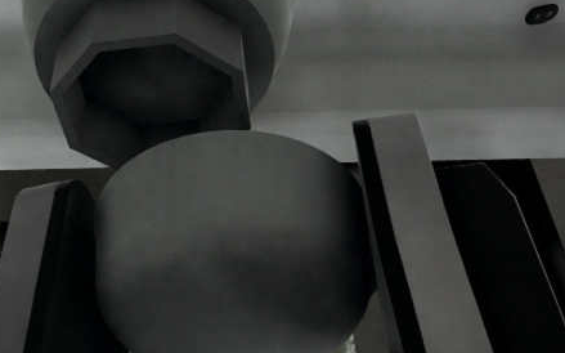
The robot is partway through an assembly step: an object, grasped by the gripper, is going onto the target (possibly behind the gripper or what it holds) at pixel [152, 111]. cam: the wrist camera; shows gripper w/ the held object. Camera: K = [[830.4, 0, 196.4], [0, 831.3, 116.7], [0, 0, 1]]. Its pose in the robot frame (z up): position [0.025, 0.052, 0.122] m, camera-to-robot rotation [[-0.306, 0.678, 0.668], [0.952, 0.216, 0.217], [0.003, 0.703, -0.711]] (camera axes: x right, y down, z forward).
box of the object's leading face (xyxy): [93, 130, 370, 309]

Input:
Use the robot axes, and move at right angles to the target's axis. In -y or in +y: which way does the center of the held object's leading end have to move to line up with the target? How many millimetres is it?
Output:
-y, 10.1 mm

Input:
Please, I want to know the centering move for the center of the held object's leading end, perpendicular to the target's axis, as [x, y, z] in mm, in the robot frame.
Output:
[-1.1, -10.1, 0.0]
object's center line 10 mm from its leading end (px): (233, 304)
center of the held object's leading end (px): (231, 230)

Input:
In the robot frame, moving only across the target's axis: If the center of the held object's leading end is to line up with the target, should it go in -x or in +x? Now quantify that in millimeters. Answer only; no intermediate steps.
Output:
-x, 1.1 mm

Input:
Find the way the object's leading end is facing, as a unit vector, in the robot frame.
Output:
[0.03, 0.02, -1.00]

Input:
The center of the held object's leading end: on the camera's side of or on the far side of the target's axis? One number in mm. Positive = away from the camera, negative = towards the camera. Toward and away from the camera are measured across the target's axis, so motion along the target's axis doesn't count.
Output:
4.1

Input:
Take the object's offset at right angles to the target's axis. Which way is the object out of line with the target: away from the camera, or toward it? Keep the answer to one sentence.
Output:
It is out of line away from the camera.
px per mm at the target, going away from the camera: 5.9
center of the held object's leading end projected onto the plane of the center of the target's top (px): (227, 135)
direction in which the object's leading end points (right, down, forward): [0.01, -0.67, 0.74]

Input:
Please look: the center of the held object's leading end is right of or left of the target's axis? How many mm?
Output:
right, 9.3 mm

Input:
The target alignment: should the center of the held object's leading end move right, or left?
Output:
left

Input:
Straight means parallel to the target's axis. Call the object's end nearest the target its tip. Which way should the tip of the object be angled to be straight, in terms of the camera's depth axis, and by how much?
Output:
Toward the camera, 2°

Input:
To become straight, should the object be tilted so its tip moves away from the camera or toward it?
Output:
It should be tilted so its tip moves toward the camera.
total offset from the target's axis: 10.1 mm
